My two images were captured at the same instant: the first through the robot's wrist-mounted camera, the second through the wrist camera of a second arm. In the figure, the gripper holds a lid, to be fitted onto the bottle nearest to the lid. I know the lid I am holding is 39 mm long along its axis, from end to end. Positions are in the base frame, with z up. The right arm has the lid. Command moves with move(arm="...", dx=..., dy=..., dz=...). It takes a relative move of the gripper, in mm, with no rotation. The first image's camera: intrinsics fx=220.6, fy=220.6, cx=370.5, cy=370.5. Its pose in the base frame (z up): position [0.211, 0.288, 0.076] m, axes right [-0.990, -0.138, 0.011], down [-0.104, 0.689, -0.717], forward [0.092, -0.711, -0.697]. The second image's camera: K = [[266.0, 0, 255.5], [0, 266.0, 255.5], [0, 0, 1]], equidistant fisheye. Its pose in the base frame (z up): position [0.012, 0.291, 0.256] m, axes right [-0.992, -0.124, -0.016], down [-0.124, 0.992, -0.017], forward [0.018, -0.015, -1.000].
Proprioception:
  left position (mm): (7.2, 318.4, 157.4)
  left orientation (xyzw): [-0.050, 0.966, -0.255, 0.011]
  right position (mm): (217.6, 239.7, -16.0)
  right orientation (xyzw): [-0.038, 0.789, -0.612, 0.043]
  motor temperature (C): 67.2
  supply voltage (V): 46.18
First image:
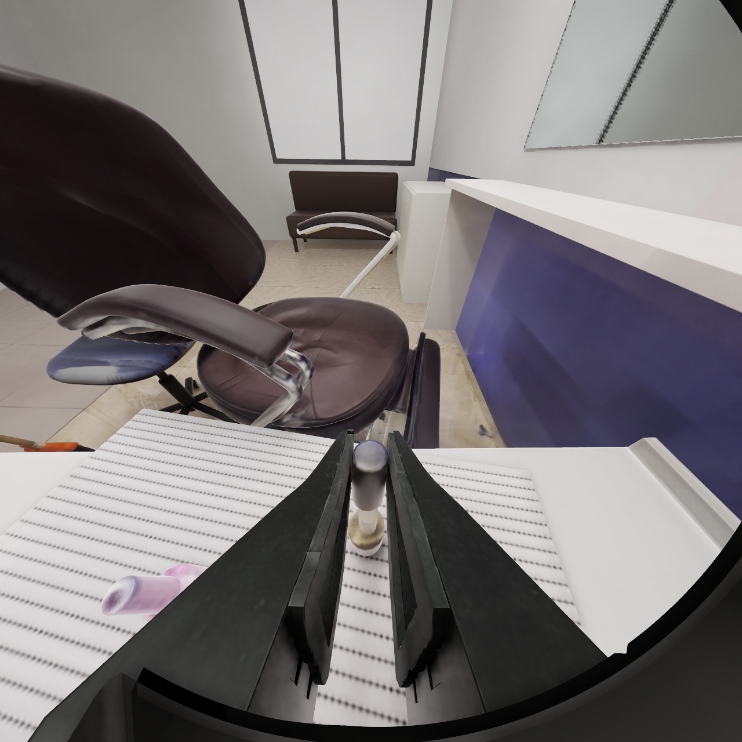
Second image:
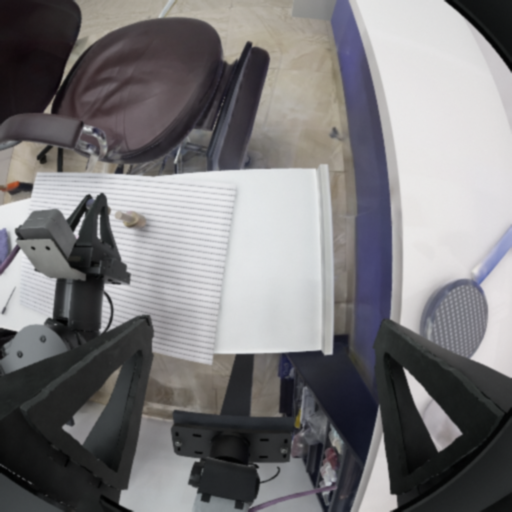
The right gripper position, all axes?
(217.6, 239.7, -16.0)
